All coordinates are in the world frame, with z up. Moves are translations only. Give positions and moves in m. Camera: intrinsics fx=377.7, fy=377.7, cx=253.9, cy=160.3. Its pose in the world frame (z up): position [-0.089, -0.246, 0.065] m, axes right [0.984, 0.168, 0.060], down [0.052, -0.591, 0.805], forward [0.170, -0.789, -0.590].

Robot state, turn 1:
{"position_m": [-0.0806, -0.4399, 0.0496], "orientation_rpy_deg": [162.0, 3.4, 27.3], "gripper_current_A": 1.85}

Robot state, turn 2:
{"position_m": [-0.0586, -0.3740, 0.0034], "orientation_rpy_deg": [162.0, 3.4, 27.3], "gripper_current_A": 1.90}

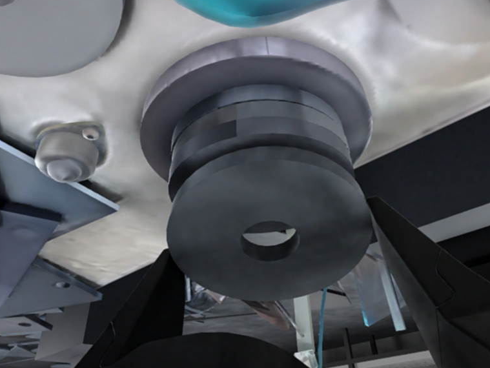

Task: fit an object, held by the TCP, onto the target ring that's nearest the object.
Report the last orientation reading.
[162.0, 3.4, 27.3]

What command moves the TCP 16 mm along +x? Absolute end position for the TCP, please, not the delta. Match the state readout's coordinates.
[-0.0426, -0.3740, 0.0034]

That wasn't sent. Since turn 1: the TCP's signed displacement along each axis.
[0.0220, 0.0659, -0.0462]

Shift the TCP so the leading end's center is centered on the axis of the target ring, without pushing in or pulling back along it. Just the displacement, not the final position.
[-0.0012, -0.0004, 0.0000]
